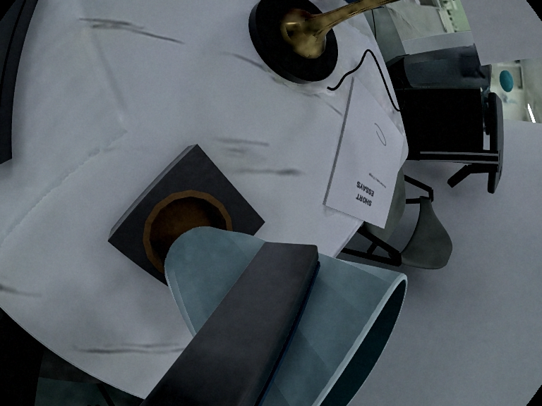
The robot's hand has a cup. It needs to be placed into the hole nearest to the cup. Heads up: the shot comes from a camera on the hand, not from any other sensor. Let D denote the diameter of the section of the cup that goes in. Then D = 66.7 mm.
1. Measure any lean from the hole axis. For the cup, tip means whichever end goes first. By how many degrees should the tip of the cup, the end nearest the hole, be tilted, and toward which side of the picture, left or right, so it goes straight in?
10° to the right
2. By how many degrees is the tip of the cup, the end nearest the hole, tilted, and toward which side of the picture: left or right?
10° to the left
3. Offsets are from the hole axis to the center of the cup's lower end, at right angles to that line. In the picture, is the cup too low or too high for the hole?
It's too low in the picture.
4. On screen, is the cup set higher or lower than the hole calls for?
lower
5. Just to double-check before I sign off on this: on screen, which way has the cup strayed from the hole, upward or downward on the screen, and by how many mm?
Downward, 11.0 mm
